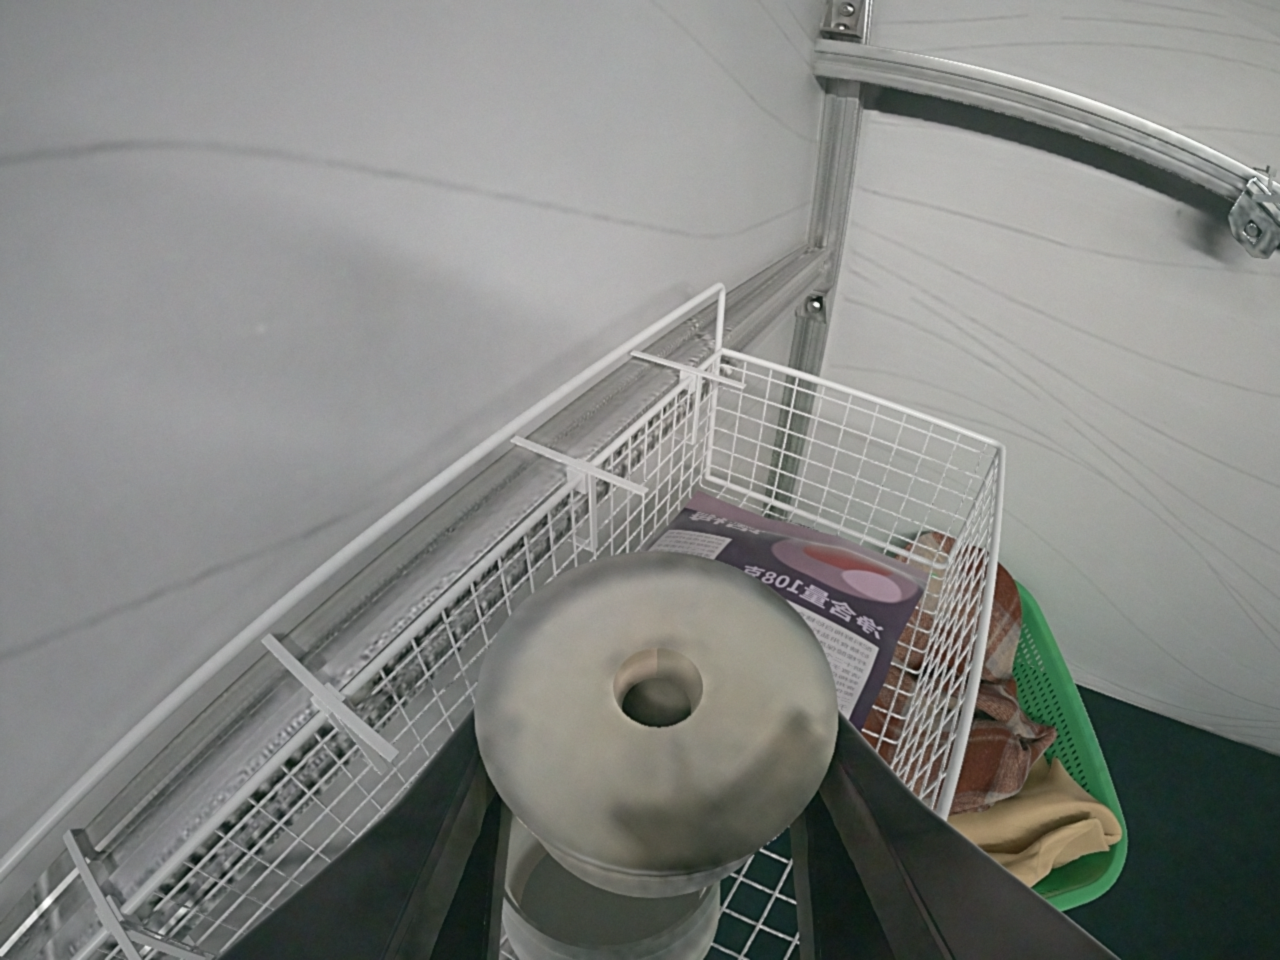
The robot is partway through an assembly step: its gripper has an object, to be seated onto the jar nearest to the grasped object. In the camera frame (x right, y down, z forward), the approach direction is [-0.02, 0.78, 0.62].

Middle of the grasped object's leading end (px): [652, 767]
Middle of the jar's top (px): [604, 839]
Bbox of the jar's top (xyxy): [488, 738, 722, 950]
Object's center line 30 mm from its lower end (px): [656, 704]
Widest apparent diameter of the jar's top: 235 px
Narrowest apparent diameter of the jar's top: 211 px
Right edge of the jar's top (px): [723, 836]
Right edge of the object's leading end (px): [784, 760]
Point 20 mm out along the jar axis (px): [600, 805]
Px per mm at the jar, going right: 5.2
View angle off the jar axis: 17 deg
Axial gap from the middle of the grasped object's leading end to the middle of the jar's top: 13 mm
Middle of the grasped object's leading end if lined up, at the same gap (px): [601, 819]
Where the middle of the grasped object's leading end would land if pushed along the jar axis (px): [650, 791]
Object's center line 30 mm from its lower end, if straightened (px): [658, 685]
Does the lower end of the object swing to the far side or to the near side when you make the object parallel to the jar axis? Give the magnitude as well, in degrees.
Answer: Near side, 6 deg
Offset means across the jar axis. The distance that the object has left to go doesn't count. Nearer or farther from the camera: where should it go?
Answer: nearer
